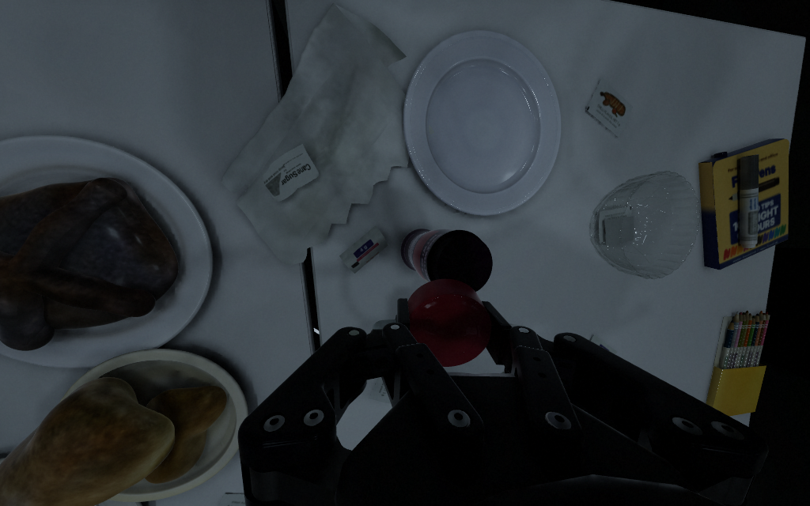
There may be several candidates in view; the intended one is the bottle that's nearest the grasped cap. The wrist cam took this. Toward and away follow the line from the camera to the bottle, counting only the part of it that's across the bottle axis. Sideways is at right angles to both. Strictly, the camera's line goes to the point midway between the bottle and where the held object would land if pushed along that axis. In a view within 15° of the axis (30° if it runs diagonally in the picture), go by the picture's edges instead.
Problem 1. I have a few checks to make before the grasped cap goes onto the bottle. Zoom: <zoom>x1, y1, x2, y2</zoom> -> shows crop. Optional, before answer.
<zoom>310, 190, 530, 410</zoom>
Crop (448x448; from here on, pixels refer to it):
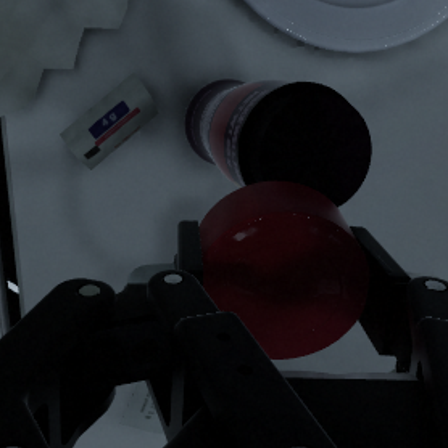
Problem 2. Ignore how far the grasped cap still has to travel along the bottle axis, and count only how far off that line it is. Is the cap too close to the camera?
Yes.
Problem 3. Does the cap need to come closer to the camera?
No.
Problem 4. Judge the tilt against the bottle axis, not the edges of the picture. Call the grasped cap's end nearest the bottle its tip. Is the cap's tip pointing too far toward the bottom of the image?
No
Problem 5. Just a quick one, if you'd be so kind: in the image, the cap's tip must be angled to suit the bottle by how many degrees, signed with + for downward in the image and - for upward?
+17°
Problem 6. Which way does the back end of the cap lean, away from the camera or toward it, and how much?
Toward the camera, 5 degrees.
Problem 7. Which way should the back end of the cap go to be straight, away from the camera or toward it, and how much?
Away from the camera, 5 degrees.
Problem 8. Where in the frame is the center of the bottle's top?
(317, 154)
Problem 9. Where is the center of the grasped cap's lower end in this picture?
(271, 251)
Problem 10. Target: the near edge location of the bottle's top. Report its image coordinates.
(268, 123)
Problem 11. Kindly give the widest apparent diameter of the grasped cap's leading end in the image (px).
158
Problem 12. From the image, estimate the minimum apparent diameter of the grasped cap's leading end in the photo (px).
134
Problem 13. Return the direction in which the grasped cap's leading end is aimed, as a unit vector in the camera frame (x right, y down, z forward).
[0.00, -0.32, 0.95]
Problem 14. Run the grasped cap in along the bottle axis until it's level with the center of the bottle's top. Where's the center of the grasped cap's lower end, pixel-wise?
(257, 238)
